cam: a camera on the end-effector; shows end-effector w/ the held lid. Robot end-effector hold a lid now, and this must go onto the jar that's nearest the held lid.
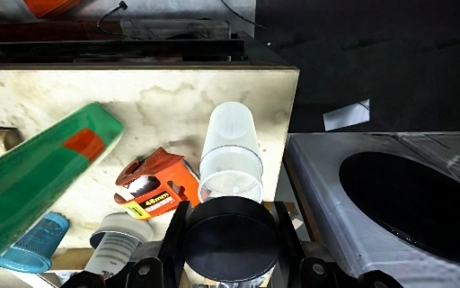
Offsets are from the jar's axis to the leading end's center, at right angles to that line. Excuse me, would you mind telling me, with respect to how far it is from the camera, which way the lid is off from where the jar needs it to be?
Too far from the camera

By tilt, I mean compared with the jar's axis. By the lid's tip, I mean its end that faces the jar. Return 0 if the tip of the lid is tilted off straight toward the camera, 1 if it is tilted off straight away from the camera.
1
